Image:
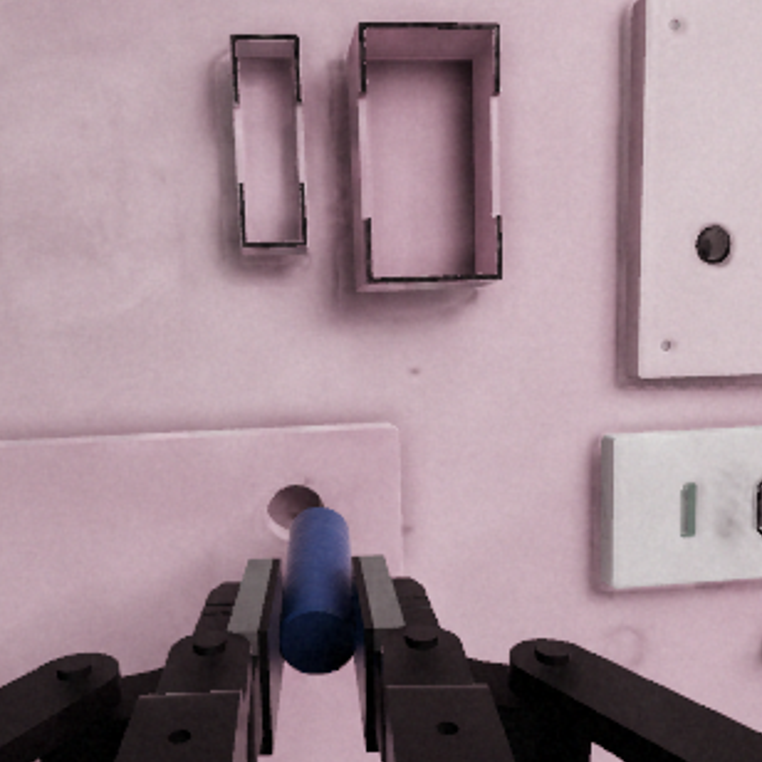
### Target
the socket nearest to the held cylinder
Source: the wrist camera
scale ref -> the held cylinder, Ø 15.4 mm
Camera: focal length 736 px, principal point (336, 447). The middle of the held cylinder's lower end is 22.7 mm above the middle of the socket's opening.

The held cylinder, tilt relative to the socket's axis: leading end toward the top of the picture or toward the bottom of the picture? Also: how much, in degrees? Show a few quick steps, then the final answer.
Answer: Leading end at (319, 533)
30 mm back along its center line: (318, 593)
If it were straight, that would be at (331, 567)
The difference has a component of 26.0 px toward the bottom of the picture
At about 4.54 px/mm, that's 26.0 / 4.54 = 5.7 mm
Its rear end leans asin(5.7 / 30) = 11° that way, so its leading end points toward the top of the picture
Final answer: Up, 11 degrees
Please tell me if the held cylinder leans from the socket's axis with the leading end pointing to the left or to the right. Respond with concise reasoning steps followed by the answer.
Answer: Leading end at (319, 533)
30 mm back along its center line: (318, 593)
If it were straight, that would be at (331, 567)
The difference has a component of 13.3 px to the left
At about 4.67 px/mm, that's 13.3 / 4.67 = 2.8 mm
Its rear end leans asin(2.8 / 30) = 5° that way, so its leading end points to the right
Final answer: Right
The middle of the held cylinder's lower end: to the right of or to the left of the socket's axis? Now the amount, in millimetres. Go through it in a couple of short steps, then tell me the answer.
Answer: Leading end at (319, 533), socket at (295, 513)
Gap along the axis ≈ 22.7 mm
Pushed straight in, it lands at (312, 514)
Its miss has a component of 16.7 px to the right
Scale that way ≈ 3.53 px/mm
Offset = 16.7 / 3.53 = 4.7 mm
Final answer: Right, 4.7 mm
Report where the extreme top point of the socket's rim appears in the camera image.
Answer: (295, 485)
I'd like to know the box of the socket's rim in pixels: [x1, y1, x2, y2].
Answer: [267, 485, 324, 541]
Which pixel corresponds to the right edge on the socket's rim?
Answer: (324, 512)
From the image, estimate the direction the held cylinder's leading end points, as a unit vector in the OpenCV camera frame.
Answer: [-0.01, -0.31, 0.95]
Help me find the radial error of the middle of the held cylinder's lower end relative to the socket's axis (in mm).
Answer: 4.7 mm
